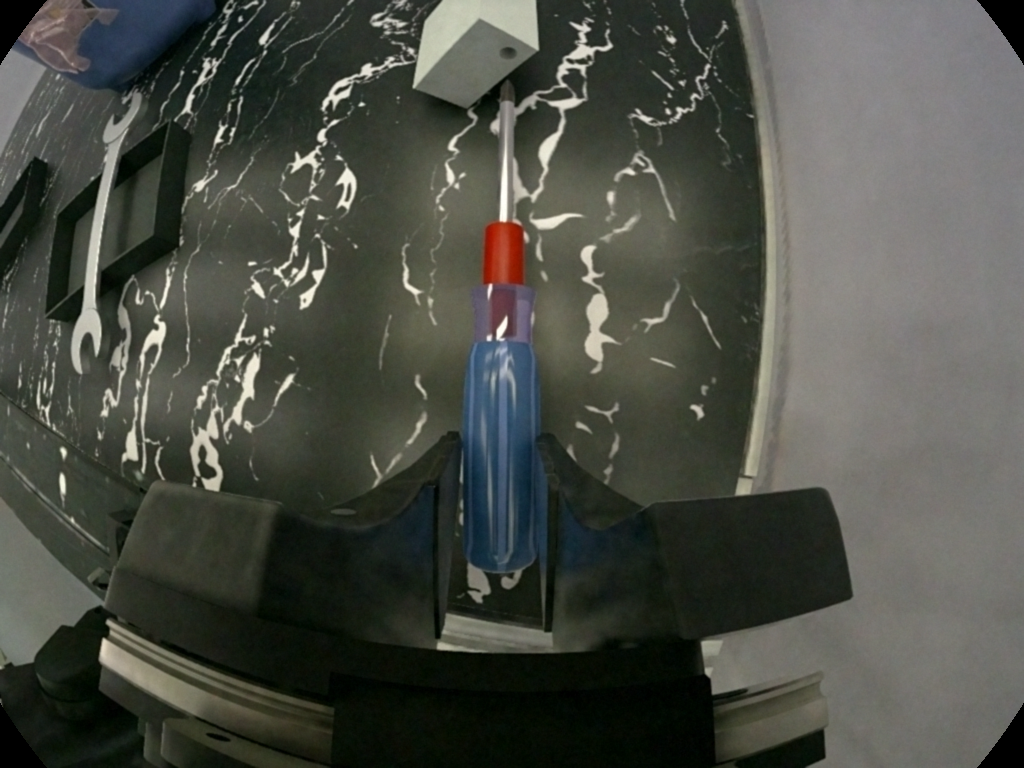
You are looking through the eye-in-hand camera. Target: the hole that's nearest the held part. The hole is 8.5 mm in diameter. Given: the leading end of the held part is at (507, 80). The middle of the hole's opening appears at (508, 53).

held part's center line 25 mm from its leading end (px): (506, 120)
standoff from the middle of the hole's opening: 13.9 mm
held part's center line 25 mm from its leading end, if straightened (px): (507, 120)
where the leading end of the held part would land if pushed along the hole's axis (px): (507, 61)
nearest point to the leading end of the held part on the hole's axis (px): (507, 72)
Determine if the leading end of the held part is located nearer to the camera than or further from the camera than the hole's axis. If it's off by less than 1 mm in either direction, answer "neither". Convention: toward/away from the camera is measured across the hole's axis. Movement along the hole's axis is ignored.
further
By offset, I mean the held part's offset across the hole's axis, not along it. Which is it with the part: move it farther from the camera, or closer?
Move it closer to the camera, 5.3 mm.
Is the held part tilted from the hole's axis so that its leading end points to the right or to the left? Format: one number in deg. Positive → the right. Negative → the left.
+1
